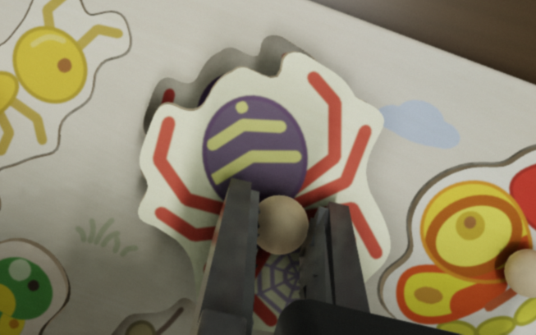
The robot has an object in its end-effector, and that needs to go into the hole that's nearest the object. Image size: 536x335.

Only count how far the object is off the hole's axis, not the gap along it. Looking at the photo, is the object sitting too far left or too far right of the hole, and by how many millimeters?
Too far right, 1.6 mm
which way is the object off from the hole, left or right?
right
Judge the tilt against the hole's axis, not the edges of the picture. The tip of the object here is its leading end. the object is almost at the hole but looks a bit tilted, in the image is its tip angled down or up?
its tip is angled up.
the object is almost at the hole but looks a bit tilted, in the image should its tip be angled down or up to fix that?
its tip should be angled down.
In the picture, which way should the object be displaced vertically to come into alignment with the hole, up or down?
Up
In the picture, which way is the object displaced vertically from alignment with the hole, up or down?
Down
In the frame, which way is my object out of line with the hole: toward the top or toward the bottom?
bottom
